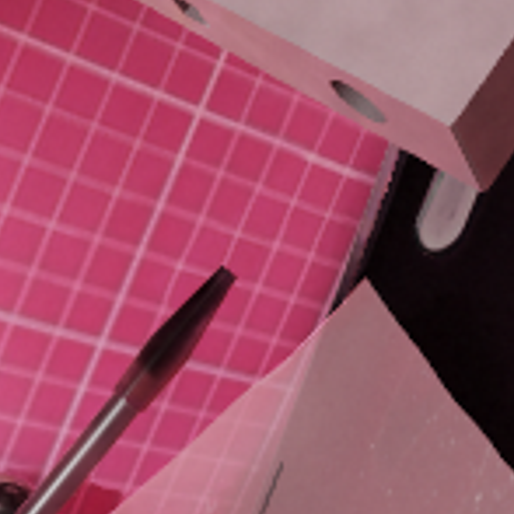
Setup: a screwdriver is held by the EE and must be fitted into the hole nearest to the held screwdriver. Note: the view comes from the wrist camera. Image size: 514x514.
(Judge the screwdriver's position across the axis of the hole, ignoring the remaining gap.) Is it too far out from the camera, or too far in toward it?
Too far in toward the camera, 3 mm.
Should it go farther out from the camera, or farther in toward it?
Farther out from the camera, 3 mm.
